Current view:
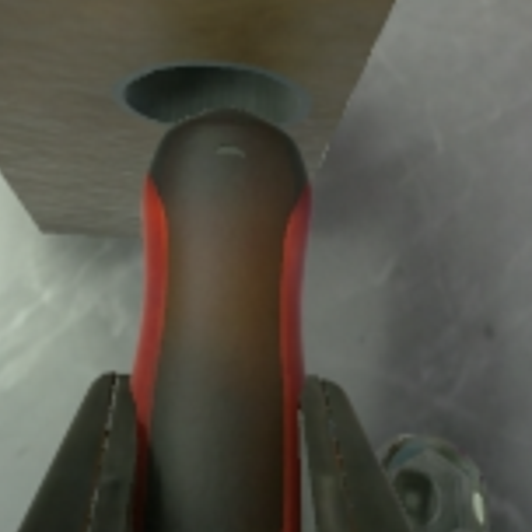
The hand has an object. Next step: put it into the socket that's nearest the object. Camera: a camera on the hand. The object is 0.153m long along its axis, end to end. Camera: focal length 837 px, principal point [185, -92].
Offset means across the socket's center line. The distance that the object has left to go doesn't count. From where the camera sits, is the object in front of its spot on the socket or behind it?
in front

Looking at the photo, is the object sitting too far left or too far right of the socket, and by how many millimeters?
Too far right, 2 mm

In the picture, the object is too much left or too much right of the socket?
Too much right

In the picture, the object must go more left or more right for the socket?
More left

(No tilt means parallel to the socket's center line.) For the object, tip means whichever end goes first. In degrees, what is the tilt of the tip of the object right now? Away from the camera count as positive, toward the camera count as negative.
-6°

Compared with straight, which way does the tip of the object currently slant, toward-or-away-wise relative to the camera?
Toward the camera
